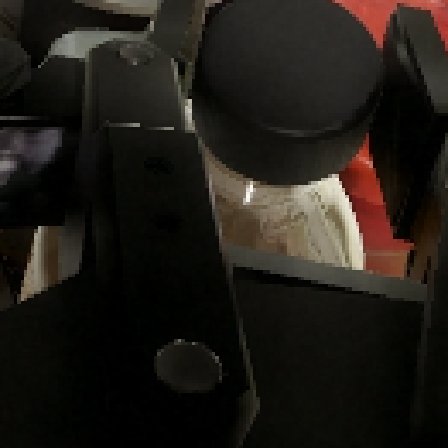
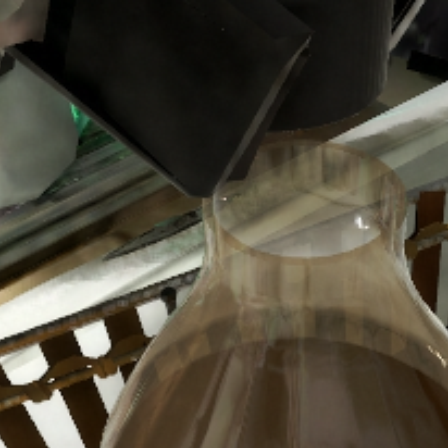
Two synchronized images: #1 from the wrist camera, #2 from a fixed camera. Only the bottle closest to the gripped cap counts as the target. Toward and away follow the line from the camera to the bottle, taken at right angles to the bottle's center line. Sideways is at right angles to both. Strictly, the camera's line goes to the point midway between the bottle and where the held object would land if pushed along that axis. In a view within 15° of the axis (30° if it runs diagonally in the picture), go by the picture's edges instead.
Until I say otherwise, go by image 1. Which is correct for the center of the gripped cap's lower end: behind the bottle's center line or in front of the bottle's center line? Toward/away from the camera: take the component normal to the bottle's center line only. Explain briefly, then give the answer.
Image 1: leading end at (280, 106), bottle at (263, 120)
Image 2: leading end at (257, 72), bottle at (304, 197)
Let g be the gap along the axis, d the offset away from image 1's camera, and s the offset to the right in image 1
s ≈ 1.4 mm
In image 1 it looks 3.2 mm out along the axis: 0.58 g + 0.81 d = 3.2
In image 2 it looks 14.2 mm out along the axis: 0.81 g - 0.41 d - 0.41 s = 14.2
Solving: g = 14.9 mm, d = -6.7 mm
Final answer: in front
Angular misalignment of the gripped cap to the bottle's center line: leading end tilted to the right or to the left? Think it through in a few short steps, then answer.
Leading end at (280, 106)
10 mm back along its center line: (291, 70)
If it were straight, that would be at (297, 71)
The difference has a component of 6.4 px to the left
At about 6.41 px/mm, that's 6.4 / 6.41 = 1.0 mm
Its back end leans asin(1.0 / 10) = 6° that way, so its leading end points to the right
Final answer: right
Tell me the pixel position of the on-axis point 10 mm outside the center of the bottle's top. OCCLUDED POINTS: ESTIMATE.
(279, 89)
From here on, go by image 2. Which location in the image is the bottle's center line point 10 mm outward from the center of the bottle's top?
(306, 126)
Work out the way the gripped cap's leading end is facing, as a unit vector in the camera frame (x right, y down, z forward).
[0.00, 0.73, 0.68]
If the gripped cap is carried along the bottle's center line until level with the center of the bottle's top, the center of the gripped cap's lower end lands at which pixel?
(260, 180)
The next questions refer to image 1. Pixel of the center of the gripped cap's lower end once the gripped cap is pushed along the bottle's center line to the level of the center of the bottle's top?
(256, 153)
